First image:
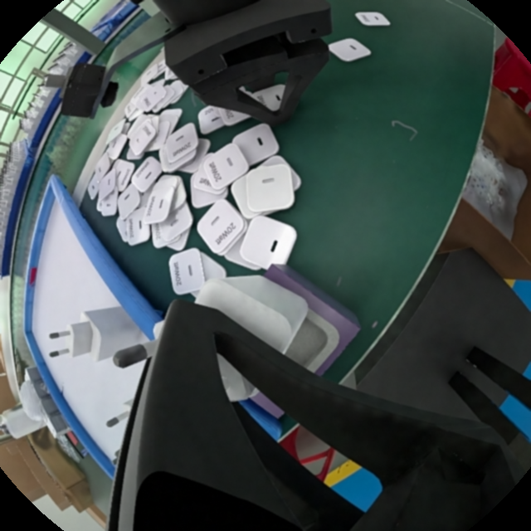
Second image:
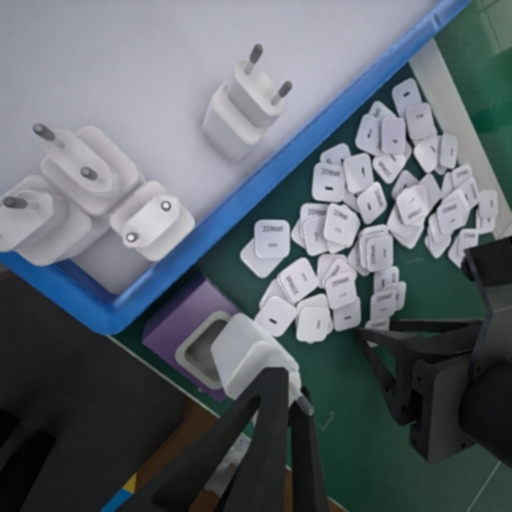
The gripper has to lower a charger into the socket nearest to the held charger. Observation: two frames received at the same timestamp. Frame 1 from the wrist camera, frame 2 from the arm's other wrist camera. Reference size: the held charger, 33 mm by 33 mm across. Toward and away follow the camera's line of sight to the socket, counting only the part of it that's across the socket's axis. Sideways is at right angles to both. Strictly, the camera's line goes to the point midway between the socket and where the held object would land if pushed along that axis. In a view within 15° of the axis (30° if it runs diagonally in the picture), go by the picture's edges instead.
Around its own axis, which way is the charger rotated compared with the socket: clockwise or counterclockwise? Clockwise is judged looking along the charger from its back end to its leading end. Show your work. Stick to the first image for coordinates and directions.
Across its leading end, its midline runs from (239, 300) to (296, 332)
Matched to the socket, that would run from (241, 296) to (294, 336)
So it's rolled about 8° counterclockwise
So: Counterclockwise

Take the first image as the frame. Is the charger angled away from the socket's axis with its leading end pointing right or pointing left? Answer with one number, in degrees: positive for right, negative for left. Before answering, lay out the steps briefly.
Leading end at (267, 316)
20 mm back along its center line: (253, 325)
If it were straight, that would be at (253, 325)
The difference has a component of 0.1 px right
At about 2.3 px/mm, that's 0.1 / 2.3 = 0.0 mm
Its back end leans asin(0.0 / 20) = 0° that way
So: 0

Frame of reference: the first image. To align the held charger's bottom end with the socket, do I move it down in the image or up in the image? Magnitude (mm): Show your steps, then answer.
Leading end at (267, 316), socket at (283, 342)
Gap along the axis ≈ 2.0 mm
Pushed straight in, it lands at (268, 315)
Its miss has a component of 26.4 px up in the image
Scale that way ≈ 1.91 px/mm
Offset = 26.4 / 1.91 = 13.8 mm
So: Down, 13.8 mm

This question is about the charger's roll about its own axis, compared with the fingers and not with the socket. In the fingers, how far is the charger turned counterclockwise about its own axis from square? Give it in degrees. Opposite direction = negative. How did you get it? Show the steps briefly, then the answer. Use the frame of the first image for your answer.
Across its leading end, its midline runs from (239, 300) to (296, 332)
Square in the fingers, that would run from (241, 296) to (294, 336)
So it's rolled about 7° counterclockwise
So: 7

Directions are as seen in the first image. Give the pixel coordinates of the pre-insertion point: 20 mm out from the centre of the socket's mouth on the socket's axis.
(273, 357)

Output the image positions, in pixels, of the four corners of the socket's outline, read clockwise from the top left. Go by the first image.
(275, 294), (333, 337), (290, 385), (238, 345)

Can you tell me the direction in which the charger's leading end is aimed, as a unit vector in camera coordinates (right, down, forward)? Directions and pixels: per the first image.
[0.29, 0.02, 0.96]

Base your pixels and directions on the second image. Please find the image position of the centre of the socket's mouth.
(218, 350)

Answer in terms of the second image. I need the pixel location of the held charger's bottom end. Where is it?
(240, 342)

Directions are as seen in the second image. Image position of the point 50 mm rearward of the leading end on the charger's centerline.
(268, 386)

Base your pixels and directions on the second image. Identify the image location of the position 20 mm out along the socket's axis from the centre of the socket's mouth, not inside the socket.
(224, 366)

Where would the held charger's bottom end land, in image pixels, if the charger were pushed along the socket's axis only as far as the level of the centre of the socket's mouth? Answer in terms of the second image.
(240, 340)
